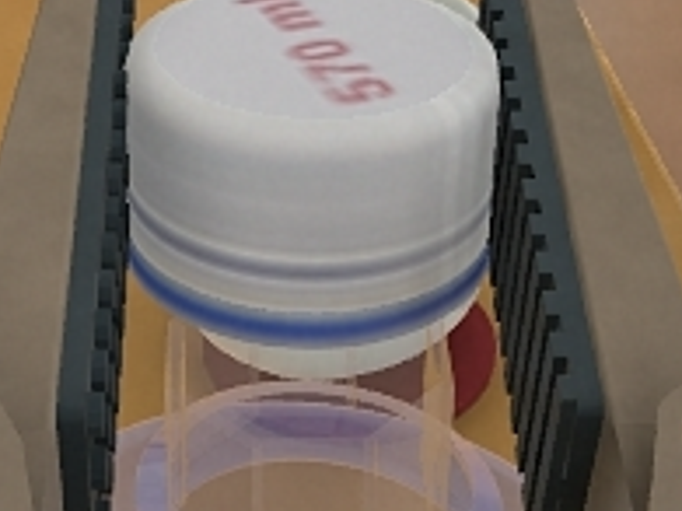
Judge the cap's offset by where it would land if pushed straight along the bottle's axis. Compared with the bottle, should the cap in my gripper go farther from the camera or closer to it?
It should go closer to the camera.
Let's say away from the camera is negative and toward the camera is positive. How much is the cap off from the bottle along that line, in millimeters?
-5.0 mm
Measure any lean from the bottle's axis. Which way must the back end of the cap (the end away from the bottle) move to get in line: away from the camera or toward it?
Toward it
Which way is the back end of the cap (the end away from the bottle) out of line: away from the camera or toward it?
Away from the camera
